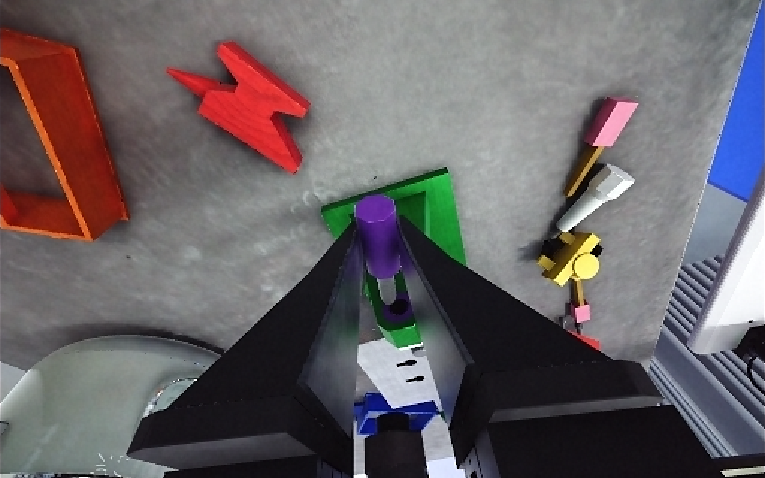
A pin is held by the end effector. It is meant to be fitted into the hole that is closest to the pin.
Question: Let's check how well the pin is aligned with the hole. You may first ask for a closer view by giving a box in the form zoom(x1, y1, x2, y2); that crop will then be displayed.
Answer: zoom(300, 210, 450, 360)
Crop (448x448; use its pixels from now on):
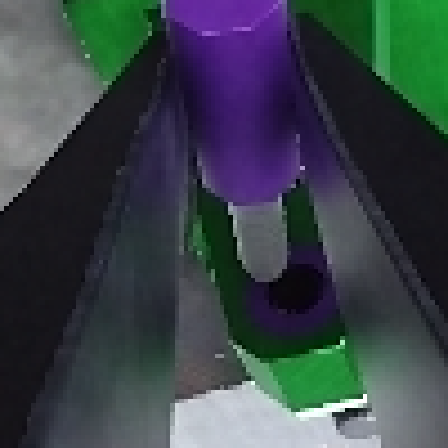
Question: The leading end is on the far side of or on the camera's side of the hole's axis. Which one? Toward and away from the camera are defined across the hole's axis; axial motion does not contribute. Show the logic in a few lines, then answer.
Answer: Leading end at (266, 267), hole at (295, 289)
Gap along the axis ≈ 4.3 mm
Pushed straight in, it lands at (274, 282)
Its miss has a component of 16.0 px away from the camera
Scale that way ≈ 4.57 px/mm
Offset = 16.0 / 4.57 = 3.5 mm
Answer: Far side
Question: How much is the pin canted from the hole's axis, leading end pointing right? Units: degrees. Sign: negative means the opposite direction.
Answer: -9
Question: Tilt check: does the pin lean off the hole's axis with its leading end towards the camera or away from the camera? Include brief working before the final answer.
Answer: If it were straight, the pin would be seen about 42° from end-on
It's seen about 30° from end-on
Its back end leans 42 - 30 = 12° towards the camera, so its leading end points away from the camera
Answer: Away
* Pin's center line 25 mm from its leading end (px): (252, 181)
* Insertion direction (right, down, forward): [0.32, 0.74, 0.60]
